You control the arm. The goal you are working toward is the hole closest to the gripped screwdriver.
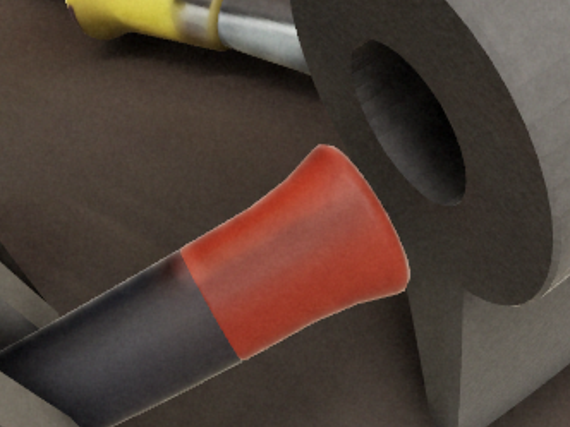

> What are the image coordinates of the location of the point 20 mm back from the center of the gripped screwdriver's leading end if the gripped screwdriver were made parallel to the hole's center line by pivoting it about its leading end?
[188, 321]

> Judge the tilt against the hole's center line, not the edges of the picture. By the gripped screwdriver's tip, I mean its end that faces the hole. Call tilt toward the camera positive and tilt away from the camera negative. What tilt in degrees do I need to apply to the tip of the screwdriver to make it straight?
-5°

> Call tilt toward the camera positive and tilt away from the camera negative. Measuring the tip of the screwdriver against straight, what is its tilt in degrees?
+5°

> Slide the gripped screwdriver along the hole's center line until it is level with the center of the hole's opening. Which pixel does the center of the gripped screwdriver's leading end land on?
[430, 173]

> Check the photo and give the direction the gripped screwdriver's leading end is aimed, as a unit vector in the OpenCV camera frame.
[0.87, -0.49, -0.04]

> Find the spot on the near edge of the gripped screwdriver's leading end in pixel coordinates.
[385, 207]

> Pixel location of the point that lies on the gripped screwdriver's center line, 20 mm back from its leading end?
[187, 318]

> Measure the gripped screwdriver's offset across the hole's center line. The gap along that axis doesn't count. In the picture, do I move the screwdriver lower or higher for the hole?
Move it higher in the picture.

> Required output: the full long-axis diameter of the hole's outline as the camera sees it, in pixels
189

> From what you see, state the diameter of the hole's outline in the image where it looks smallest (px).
71

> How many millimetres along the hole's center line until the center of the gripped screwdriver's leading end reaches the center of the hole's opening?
7.8 mm

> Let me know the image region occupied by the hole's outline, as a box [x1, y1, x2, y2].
[351, 39, 465, 206]

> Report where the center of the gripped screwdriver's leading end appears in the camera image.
[367, 214]

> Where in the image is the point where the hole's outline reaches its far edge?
[380, 144]

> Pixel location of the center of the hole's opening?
[405, 124]
